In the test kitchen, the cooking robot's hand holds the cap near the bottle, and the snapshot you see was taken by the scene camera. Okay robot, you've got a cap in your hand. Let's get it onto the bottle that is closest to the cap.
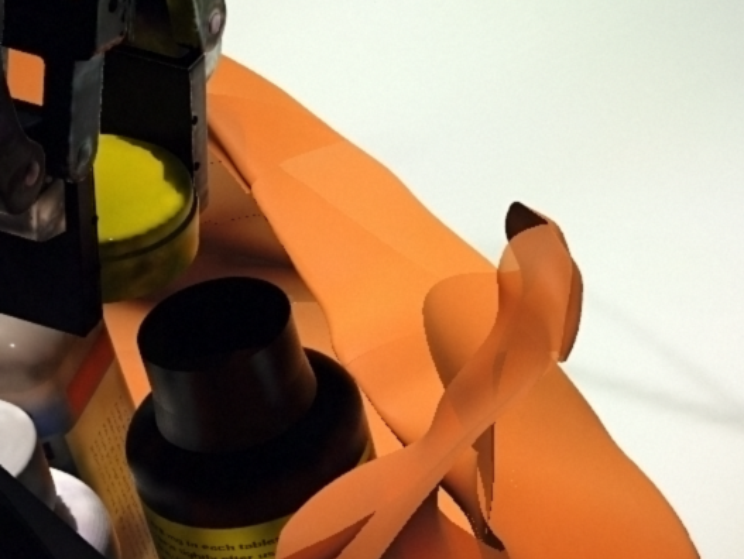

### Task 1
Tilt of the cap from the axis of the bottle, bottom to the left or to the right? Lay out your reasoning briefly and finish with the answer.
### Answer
Bottom at [98, 245]
10 mm back along its center line: [94, 203]
If it were straight, that would be at [85, 204]
The difference has a component of 9.2 px to the right
At about 5.1 px/mm, that's 9.2 / 5.1 = 1.8 mm
Its upper end leans asin(1.8 / 10) = 10° that way, so its bottom points to the left
Final answer: Left

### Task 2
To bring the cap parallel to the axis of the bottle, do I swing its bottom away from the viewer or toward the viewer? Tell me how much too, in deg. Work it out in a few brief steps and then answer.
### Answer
If it were straight, the cap would be seen about 58° from end-on
It's seen about 55° from end-on
Its upper end leans 58 - 55 = 3° toward the viewer, so its bottom points away from the viewer
Final answer: 3° toward

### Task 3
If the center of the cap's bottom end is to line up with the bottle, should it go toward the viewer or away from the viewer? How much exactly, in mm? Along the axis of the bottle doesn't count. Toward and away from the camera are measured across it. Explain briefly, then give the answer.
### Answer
Bottom at [98, 245], bottle at [213, 323]
Gap along the axis ≈ 17.6 mm
Pushed straight on, it lands at [120, 316]
Its miss has a component of 33.9 px away from the viewer
Scale that way ≈ 2.75 px/mm
Offset = 33.9 / 2.75 = 12.3 mm
Final answer: 12.3 mm toward

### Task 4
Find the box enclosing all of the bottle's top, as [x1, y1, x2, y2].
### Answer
[136, 276, 290, 371]

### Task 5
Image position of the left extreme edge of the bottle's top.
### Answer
[136, 346]

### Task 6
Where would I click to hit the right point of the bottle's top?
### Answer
[290, 300]

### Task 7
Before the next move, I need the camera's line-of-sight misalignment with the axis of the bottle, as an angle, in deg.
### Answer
56

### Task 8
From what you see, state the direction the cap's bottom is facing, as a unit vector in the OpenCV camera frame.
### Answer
[0.00, 0.81, 0.58]

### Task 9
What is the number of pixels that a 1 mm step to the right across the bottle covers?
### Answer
5.0

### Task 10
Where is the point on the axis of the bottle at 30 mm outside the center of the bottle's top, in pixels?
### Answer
[177, 200]

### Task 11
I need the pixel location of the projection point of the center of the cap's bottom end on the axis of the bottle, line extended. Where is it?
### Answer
[192, 251]
